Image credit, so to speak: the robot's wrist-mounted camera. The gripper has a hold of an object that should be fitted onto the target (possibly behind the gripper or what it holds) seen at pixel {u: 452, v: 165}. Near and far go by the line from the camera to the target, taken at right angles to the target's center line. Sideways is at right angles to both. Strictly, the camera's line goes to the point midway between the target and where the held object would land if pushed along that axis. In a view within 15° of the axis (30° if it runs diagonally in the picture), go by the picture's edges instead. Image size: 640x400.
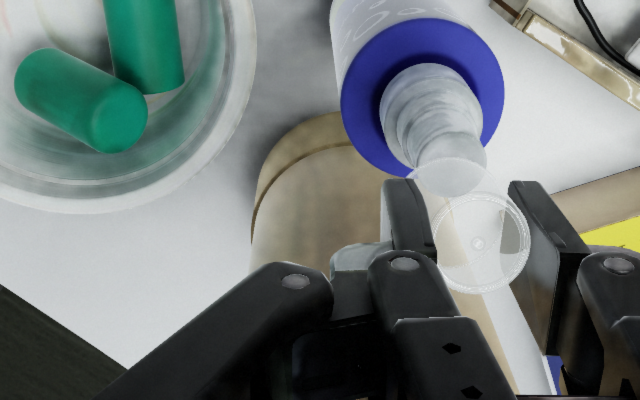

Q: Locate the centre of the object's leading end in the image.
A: [448, 213]
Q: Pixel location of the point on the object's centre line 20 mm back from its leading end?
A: [465, 230]
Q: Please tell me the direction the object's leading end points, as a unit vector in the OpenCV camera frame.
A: [-0.01, -0.16, 0.99]
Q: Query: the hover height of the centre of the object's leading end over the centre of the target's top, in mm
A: 7.9
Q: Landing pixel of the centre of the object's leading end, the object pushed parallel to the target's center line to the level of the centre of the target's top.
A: [443, 200]
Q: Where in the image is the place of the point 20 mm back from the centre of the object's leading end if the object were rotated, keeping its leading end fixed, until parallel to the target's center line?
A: [464, 253]
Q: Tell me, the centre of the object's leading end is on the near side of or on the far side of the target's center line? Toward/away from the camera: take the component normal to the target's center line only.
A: far side
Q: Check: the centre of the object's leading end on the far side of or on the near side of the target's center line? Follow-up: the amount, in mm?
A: 7.8 mm to the far side
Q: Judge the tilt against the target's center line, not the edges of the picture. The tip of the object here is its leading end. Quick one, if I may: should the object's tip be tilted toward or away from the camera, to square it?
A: Toward
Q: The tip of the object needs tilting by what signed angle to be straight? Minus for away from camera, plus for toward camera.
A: +14°
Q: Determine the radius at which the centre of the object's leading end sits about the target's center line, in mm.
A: 9.4
